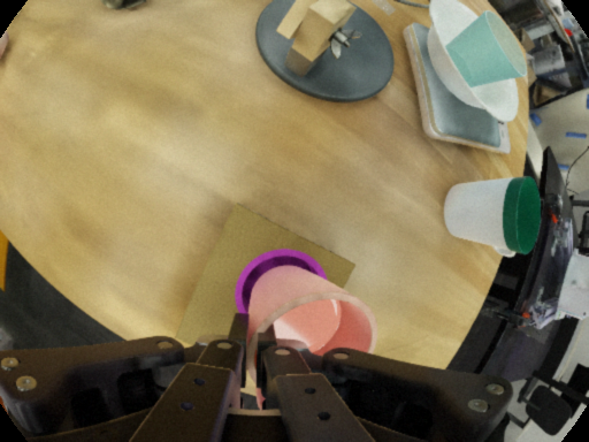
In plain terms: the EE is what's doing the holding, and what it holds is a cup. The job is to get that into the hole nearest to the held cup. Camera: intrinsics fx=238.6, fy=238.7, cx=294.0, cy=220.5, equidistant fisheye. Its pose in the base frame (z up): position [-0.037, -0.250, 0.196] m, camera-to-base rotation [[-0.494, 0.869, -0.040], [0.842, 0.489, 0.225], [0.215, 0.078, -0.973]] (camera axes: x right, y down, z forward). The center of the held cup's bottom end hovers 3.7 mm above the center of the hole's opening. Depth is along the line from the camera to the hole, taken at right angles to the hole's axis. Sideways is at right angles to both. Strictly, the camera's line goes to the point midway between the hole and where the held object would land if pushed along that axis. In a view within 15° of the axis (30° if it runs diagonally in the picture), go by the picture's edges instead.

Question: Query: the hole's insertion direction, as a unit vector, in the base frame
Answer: [0.00, 0.00, -1.00]
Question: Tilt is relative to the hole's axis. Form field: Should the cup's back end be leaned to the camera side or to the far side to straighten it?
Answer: The back end should be leaned 3° to the camera side.
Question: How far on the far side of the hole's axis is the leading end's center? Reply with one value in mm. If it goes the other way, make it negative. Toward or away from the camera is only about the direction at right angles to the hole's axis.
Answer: -0.2
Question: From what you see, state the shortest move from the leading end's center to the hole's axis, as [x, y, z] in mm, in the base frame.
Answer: [0.6, -0.2, 0.0]
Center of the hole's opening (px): (283, 295)
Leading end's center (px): (284, 297)
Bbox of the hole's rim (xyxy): [242, 256, 322, 330]
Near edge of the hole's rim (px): (266, 259)
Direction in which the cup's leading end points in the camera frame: [-0.26, -0.11, 0.96]
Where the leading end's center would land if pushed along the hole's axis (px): (283, 295)
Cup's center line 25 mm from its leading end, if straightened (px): (292, 312)
